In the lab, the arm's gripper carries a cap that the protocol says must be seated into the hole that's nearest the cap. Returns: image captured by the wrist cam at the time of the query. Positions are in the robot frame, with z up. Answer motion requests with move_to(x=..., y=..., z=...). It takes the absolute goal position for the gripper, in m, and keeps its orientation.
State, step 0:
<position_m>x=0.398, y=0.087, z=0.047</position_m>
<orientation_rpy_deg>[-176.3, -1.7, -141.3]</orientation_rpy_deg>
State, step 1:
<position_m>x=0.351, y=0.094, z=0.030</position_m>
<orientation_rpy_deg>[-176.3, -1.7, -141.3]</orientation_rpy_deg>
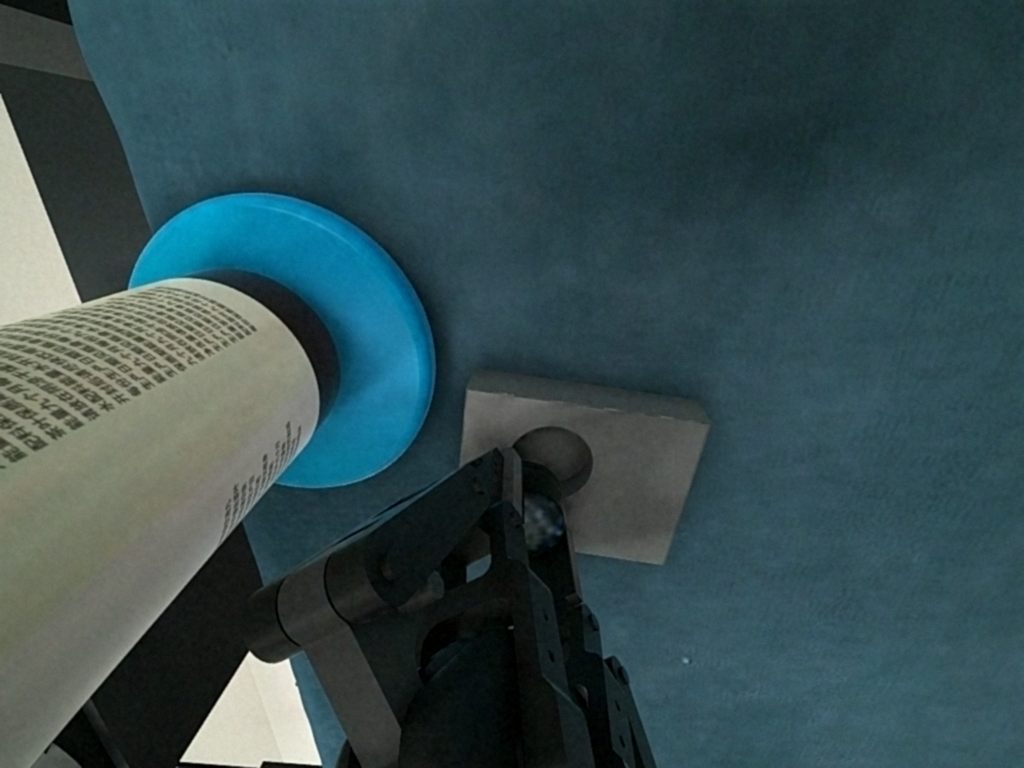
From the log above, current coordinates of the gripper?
x=0.351, y=0.094, z=0.030
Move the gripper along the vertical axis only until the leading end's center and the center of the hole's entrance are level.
move_to(x=0.351, y=0.094, z=0.029)
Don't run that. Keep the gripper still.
move_to(x=0.351, y=0.094, z=0.030)
